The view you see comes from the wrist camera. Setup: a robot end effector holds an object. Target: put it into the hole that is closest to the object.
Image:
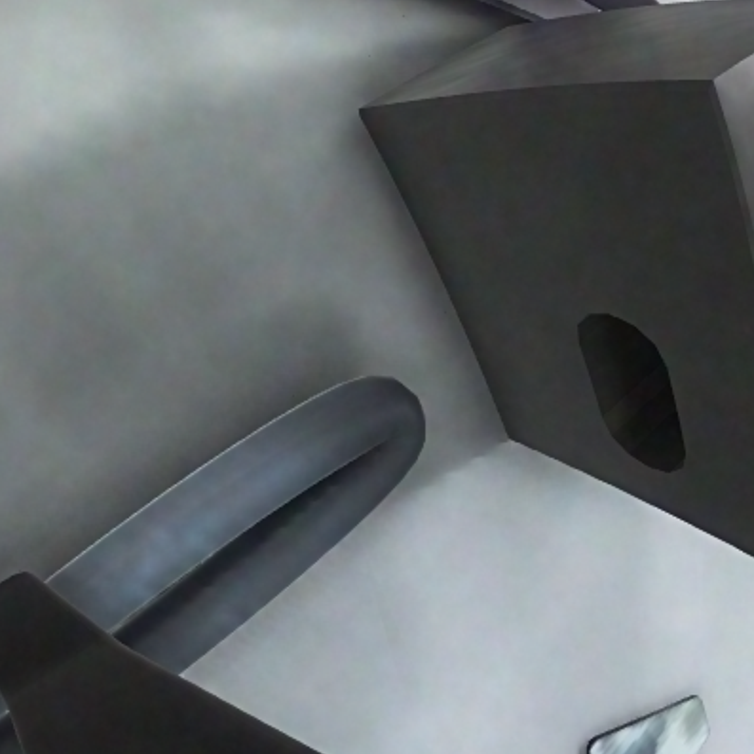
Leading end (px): (413, 400)
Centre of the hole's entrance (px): (632, 395)
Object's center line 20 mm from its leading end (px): (296, 489)
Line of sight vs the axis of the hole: 56°
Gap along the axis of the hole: 2.16 cm
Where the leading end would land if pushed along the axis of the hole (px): (524, 313)
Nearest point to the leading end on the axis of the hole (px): (521, 494)
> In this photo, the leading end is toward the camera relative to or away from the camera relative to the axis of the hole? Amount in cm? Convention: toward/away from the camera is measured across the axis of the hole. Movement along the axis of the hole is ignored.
Away, 0.83 cm
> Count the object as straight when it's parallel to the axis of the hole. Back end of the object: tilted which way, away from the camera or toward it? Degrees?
Toward the camera, 4°
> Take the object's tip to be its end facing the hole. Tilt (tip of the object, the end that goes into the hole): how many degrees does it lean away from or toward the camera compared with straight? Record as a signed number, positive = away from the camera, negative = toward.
4°
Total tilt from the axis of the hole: 4°
